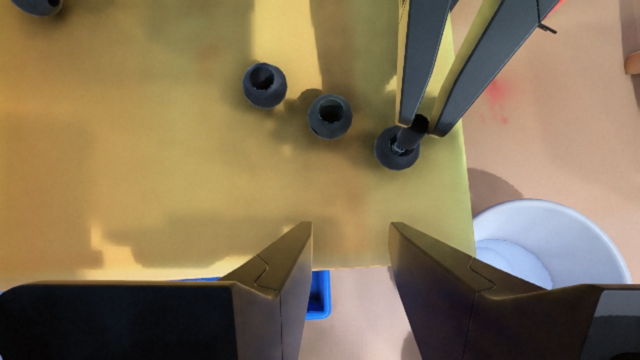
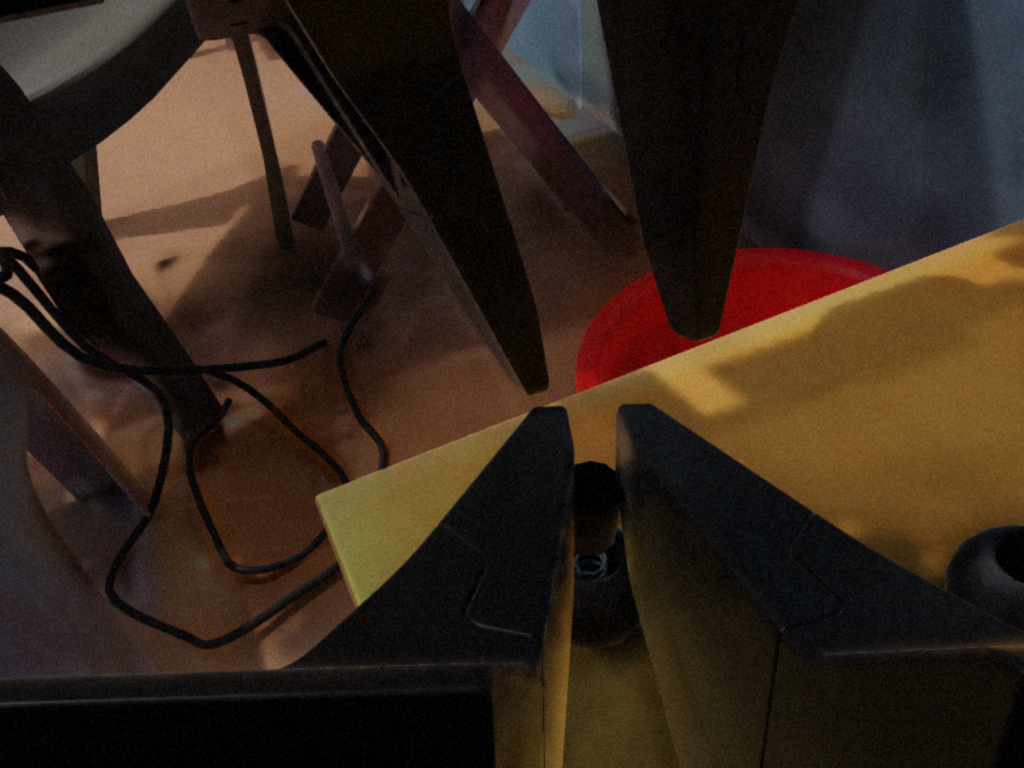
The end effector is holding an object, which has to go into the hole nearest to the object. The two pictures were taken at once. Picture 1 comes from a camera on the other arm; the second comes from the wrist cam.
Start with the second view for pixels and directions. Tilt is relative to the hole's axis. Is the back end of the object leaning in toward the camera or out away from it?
toward
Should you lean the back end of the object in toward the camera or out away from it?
away
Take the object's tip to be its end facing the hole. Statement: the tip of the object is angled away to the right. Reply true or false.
false
